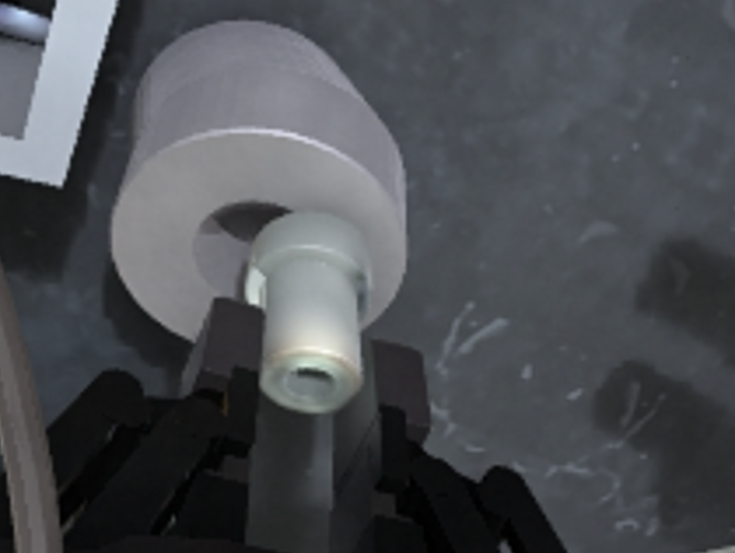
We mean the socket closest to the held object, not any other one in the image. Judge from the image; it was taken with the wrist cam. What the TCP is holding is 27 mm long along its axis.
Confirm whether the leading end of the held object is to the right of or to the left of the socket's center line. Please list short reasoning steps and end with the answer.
Leading end at [311, 258], socket at [256, 254]
Gap along the axis ≈ 0.3 mm
Pushed straight in, it lands at [311, 257]
Its miss has a component of 55.2 px to the right
Scale that way ≈ 6.1 px/mm
Offset = 55.2 / 6.1 = 9.0 mm
Answer: Right
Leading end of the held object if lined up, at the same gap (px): [256, 255]
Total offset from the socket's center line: 9.1 mm
